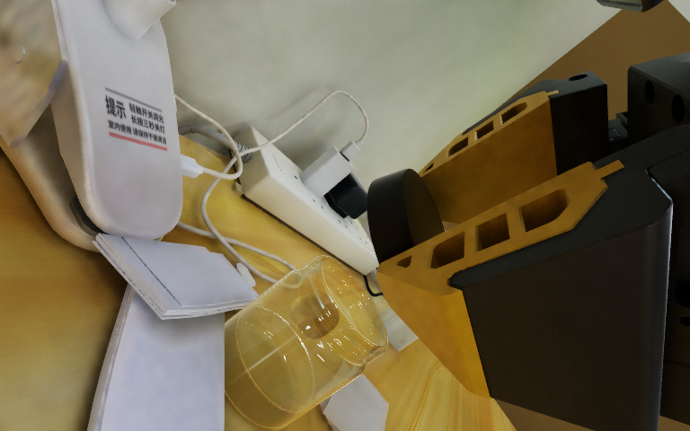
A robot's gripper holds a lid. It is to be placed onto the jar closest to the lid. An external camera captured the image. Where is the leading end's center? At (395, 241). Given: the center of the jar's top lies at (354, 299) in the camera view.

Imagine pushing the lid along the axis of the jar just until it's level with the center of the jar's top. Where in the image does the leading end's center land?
(339, 283)
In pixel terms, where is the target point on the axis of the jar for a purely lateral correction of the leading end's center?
(410, 258)
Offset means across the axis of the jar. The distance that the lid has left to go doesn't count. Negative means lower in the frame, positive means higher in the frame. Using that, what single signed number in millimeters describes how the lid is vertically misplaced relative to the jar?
+8.4 mm
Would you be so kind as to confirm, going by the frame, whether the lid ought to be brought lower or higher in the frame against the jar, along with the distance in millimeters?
Lower, 8.4 mm
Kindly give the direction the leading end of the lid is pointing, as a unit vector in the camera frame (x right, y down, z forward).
[-0.85, 0.27, 0.45]
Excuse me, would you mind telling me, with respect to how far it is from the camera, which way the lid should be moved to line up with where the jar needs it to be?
Farther from the camera
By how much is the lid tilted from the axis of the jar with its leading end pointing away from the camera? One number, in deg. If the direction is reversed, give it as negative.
15
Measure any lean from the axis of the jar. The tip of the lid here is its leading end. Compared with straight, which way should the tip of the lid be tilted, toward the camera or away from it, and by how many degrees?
Toward the camera, 15°
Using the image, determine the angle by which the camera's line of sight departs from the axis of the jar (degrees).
73 degrees
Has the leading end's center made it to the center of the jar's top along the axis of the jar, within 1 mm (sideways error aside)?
No
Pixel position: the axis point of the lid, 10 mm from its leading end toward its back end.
(420, 235)
